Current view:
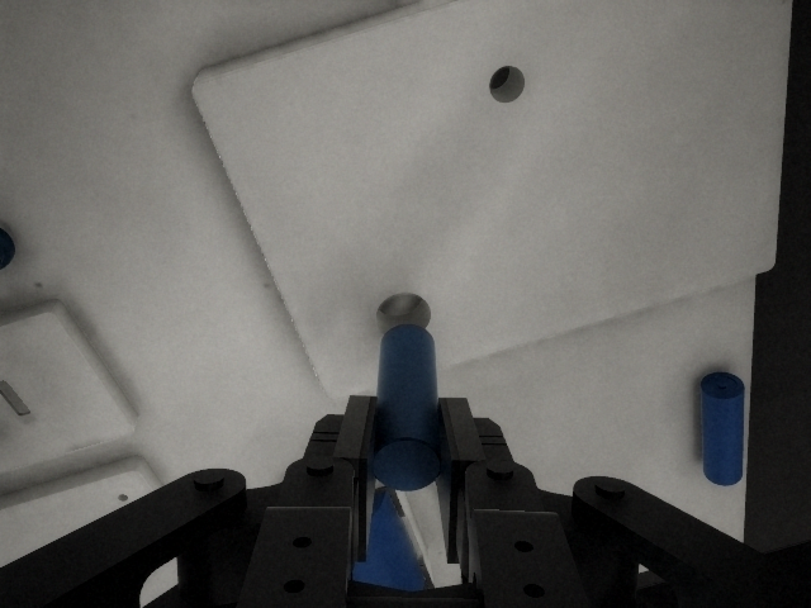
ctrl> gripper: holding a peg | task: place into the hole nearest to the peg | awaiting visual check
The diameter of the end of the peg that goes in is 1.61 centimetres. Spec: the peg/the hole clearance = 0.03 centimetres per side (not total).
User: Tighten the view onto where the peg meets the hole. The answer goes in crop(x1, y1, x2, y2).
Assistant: crop(290, 240, 550, 500)
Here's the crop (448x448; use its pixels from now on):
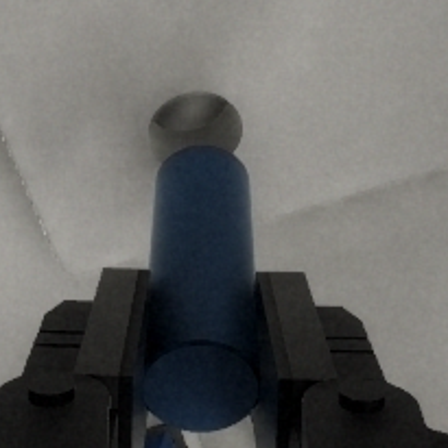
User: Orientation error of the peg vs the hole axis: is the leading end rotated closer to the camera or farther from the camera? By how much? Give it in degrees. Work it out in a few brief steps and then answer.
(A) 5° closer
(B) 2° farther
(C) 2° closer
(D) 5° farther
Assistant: Leading end at (202, 184)
30 mm back along its center line: (202, 293)
If it were straight, that would be at (231, 302)
The difference has a component of 14.1 px closer to the camera
At about 5.12 px/mm, that's 14.1 / 5.12 = 2.8 mm
Its rear end leans asin(2.8 / 30) = 5° that way, so its leading end points farther from the camera
Final answer: D
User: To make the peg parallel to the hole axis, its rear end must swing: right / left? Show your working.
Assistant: Leading end at (202, 184)
30 mm back along its center line: (202, 293)
If it were straight, that would be at (231, 302)
The difference has a component of 26.1 px left
At about 6.85 px/mm, that's 26.1 / 6.85 = 3.8 mm
Its rear end leans asin(3.8 / 30) = 7° that way, so its leading end points right
Final answer: Right
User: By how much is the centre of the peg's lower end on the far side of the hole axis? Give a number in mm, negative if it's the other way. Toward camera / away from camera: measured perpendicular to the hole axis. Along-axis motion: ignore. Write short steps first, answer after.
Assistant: Leading end at (202, 184), hole at (195, 133)
Gap along the axis ≈ 12.4 mm
Pushed straight in, it lands at (192, 144)
Its miss has a component of 10.0 px farther from the camera
Scale that way ≈ 4.64 px/mm
Offset = 10.0 / 4.64 = 2.2 mm
Final answer: +2.2
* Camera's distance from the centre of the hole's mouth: 19.8 cm
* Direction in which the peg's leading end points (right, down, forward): [0.01, -0.47, 0.88]
